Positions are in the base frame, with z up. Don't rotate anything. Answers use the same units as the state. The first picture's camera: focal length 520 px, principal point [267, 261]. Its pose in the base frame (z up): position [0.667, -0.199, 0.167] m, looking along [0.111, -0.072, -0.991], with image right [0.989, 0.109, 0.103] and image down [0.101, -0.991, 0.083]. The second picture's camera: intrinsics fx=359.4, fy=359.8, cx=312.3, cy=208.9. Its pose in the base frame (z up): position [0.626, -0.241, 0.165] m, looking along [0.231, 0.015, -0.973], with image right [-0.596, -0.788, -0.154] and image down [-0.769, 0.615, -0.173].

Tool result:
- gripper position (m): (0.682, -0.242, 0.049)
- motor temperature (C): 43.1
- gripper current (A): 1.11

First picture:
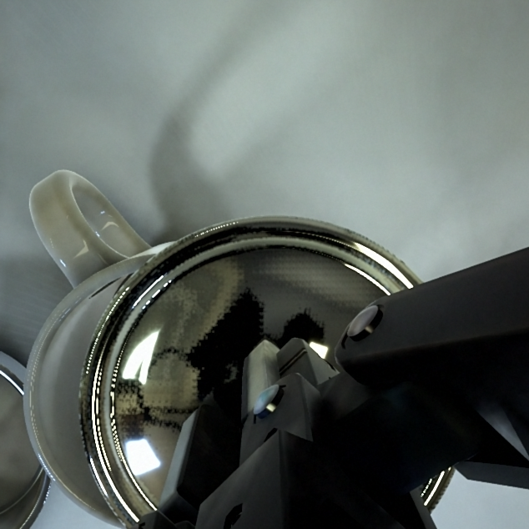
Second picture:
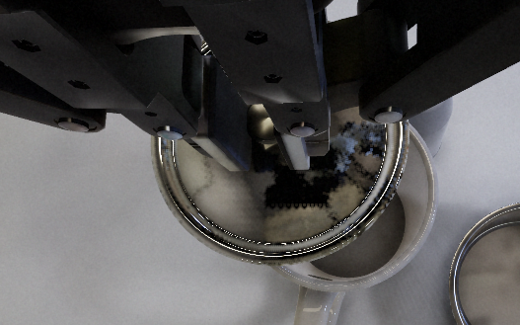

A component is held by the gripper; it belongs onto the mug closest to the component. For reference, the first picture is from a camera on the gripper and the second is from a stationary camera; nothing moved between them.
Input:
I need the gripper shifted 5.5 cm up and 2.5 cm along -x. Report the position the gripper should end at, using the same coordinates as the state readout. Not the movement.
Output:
(0.657, -0.242, 0.104)
